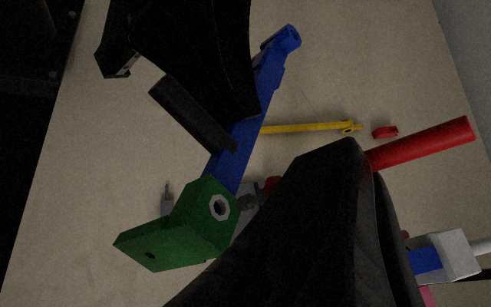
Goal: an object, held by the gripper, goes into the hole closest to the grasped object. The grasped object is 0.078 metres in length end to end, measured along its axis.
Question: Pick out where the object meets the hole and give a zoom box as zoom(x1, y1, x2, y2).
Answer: zoom(190, 160, 290, 260)
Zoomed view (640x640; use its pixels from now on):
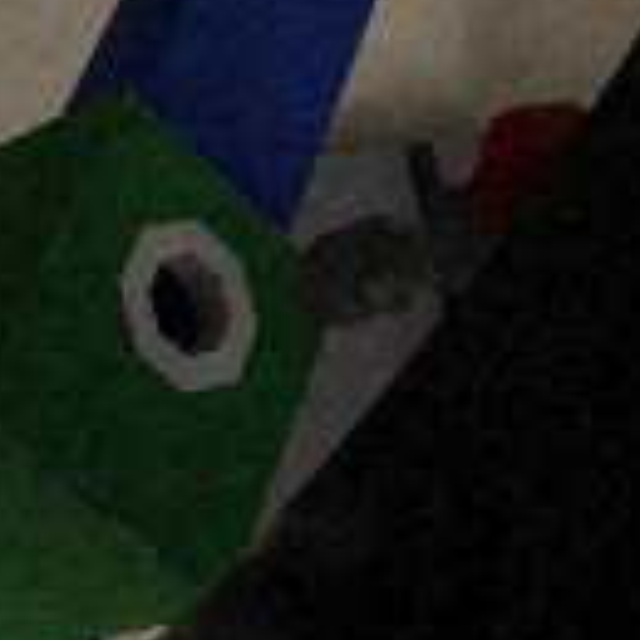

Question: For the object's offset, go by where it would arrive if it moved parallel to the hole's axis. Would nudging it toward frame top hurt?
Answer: No

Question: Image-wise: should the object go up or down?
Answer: Up

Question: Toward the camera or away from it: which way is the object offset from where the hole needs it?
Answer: Toward

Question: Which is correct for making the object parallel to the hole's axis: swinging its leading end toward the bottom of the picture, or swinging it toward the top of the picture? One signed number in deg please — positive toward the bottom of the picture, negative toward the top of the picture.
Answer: -0.3
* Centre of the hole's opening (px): [189, 304]
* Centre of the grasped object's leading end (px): [299, 294]
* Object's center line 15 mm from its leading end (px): [491, 230]
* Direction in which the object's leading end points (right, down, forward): [-0.72, 0.33, 0.61]
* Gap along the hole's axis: 13.1 mm
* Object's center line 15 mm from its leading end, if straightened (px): [491, 231]
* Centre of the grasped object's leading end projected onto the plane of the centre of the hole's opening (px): [154, 341]
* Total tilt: 0.3 degrees
